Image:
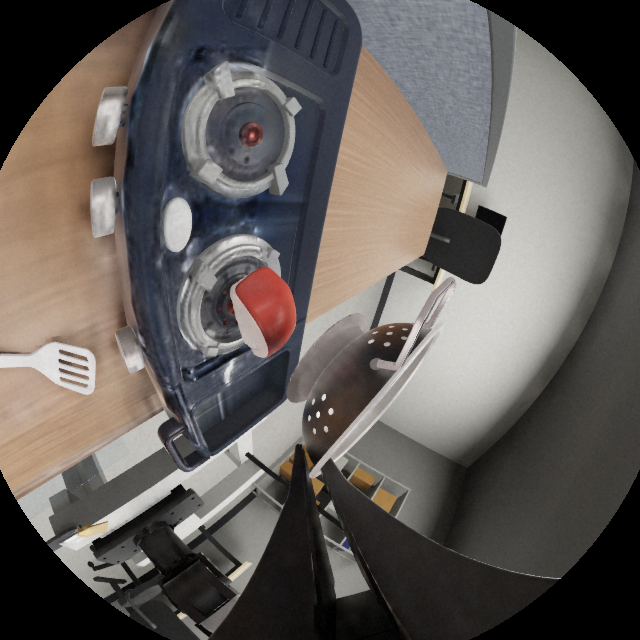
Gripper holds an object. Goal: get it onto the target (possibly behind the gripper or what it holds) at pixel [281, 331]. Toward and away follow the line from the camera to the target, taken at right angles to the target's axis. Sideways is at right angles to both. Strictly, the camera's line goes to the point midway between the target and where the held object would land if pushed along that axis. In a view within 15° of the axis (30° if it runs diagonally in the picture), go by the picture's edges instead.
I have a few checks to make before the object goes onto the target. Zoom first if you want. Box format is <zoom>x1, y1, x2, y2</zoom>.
<zoom>230, 230, 450, 450</zoom>
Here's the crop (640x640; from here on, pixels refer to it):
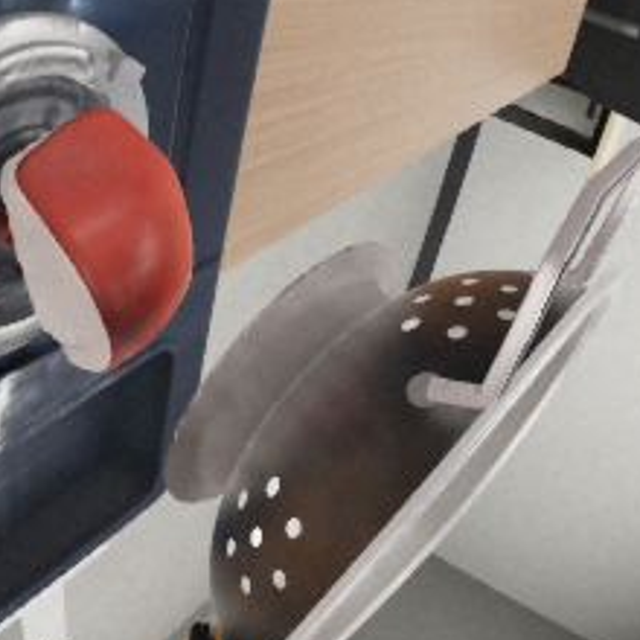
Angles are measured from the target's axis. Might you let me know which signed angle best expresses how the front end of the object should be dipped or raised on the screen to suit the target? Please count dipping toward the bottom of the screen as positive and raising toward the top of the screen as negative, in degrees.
+9°
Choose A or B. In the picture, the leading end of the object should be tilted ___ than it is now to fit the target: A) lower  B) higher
A
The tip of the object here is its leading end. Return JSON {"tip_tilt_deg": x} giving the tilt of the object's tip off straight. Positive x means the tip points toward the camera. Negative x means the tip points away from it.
{"tip_tilt_deg": -2}
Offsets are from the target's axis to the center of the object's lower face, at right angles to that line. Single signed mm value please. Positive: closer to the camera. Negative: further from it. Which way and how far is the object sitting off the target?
-8.1
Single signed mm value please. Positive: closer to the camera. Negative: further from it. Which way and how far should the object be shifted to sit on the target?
8.1
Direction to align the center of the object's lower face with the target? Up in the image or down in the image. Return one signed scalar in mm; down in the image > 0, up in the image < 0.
-0.1
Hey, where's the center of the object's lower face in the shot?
(288, 378)
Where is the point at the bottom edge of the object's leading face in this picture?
(185, 499)
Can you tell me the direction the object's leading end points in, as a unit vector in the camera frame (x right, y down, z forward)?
[-0.70, -0.55, 0.46]
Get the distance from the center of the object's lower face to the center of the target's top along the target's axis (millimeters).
29.6 mm
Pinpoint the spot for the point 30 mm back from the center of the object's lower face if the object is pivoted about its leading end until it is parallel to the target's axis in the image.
(429, 460)
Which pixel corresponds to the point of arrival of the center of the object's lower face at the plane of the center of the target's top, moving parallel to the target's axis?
(167, 305)
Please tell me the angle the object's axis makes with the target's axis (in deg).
10 deg
